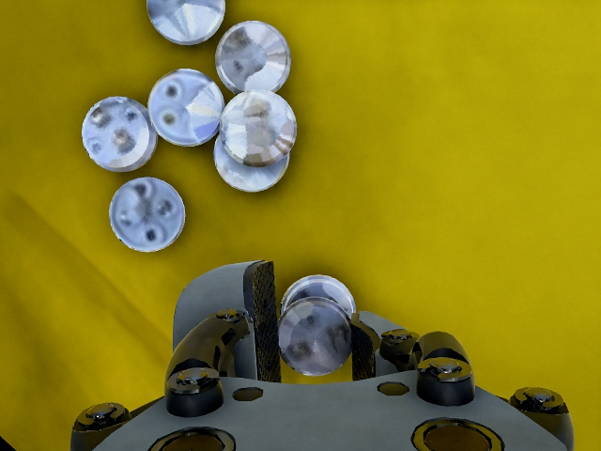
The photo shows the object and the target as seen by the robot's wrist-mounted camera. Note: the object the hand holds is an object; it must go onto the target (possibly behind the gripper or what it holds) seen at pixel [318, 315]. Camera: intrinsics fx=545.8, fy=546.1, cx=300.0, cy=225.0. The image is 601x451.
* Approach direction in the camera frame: [0.01, -0.10, 1.00]
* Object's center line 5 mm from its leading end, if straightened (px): x=314, y=339
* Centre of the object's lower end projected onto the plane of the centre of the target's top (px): x=314, y=331
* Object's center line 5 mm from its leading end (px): x=314, y=338
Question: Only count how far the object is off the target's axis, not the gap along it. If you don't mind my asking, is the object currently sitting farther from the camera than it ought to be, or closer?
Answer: farther
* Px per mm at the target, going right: 3.0
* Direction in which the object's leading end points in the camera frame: [0.01, -0.04, 1.00]
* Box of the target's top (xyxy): [284, 282, 352, 349]
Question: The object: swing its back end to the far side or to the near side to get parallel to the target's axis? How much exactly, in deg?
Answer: Far side, 3°
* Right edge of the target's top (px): x=353, y=313
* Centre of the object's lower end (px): x=314, y=334
